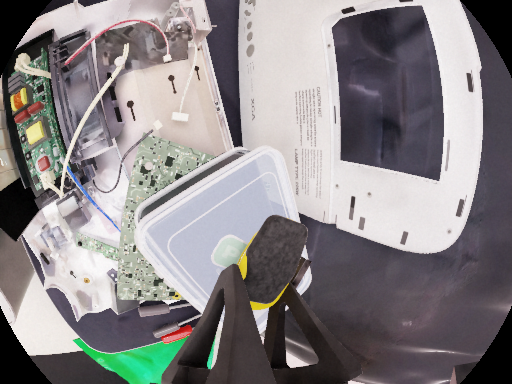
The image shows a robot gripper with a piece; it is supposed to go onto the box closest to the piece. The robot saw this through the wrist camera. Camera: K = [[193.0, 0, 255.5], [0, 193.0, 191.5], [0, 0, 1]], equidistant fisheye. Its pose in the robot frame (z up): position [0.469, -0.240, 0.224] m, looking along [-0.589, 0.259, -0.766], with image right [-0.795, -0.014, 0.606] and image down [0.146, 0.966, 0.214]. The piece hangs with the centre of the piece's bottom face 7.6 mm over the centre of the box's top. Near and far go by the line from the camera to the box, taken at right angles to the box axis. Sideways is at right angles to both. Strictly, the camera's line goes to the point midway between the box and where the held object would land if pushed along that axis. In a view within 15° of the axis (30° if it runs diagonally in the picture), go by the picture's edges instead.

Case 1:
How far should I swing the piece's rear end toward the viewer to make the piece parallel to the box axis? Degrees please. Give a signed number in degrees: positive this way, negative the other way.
-14
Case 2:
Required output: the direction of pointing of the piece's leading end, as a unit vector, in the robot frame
[-0.20, 0.15, -0.97]
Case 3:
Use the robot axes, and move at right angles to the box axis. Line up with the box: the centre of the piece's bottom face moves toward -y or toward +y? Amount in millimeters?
+y, 23.1 mm
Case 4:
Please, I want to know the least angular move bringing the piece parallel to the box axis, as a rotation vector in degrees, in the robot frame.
[-9, -12, 0]
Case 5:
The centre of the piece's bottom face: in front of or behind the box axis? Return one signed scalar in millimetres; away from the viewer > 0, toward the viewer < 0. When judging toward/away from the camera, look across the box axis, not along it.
-23.0
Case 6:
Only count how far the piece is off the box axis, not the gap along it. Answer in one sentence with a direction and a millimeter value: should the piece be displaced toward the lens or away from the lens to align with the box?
It should be displaced 23.0 mm away from the lens.
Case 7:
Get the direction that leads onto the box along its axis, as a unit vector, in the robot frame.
[0.00, 0.00, -1.00]
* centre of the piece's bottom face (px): [258, 259]
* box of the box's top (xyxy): [135, 147, 312, 344]
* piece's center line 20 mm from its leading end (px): [274, 272]
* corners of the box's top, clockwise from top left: [135, 239], [279, 147], [312, 283], [247, 344]
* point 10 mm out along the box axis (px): [268, 282]
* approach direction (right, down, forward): [-0.61, -0.21, 0.77]
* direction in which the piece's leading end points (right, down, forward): [-0.43, -0.09, 0.90]
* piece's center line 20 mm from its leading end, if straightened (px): [279, 274]
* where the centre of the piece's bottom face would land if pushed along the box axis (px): [252, 254]
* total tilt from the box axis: 15°
